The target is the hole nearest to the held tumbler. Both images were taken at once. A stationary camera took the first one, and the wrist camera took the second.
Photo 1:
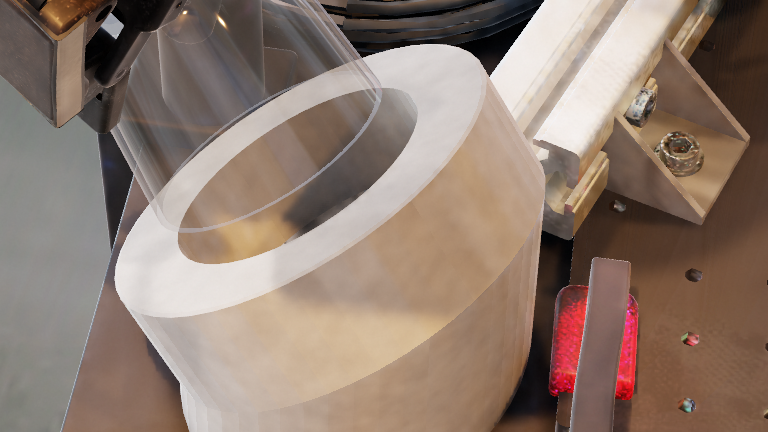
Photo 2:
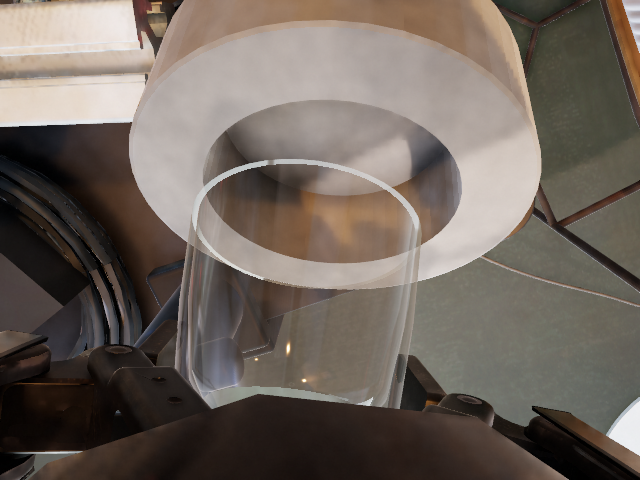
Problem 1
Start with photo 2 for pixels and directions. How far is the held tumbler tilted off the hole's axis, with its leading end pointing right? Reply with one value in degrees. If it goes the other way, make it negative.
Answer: 0.6
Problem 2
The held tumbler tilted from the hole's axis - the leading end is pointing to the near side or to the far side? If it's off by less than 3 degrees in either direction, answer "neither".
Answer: neither
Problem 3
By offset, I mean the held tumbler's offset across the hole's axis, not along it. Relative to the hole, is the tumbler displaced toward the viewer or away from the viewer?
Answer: Away from the viewer
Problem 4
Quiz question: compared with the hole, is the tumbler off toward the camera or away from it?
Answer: Away from it
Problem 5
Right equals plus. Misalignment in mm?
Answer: -6.9 mm
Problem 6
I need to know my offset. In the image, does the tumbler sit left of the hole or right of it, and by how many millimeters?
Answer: Left of it, 6.9 mm
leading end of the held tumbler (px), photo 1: (268, 149)
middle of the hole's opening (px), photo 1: (296, 173)
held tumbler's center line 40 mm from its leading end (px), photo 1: (198, 41)
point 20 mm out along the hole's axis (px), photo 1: (260, 119)
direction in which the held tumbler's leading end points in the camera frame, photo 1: [0.49, 0.77, 0.40]
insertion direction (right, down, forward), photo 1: [0.49, 0.77, 0.41]
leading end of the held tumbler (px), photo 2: (306, 235)
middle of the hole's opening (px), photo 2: (330, 198)
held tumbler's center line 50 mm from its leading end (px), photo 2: (289, 380)
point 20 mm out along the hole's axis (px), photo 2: (326, 251)
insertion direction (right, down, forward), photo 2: [0.07, -0.83, 0.55]
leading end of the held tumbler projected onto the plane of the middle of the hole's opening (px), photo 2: (306, 226)
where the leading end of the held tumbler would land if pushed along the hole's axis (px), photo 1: (274, 159)
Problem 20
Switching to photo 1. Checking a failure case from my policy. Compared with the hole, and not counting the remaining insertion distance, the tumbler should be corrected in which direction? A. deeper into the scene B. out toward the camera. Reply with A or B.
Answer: B
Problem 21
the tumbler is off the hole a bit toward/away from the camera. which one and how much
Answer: away, 18.2 mm
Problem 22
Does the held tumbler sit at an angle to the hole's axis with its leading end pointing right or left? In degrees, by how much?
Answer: left, 0.3 degrees
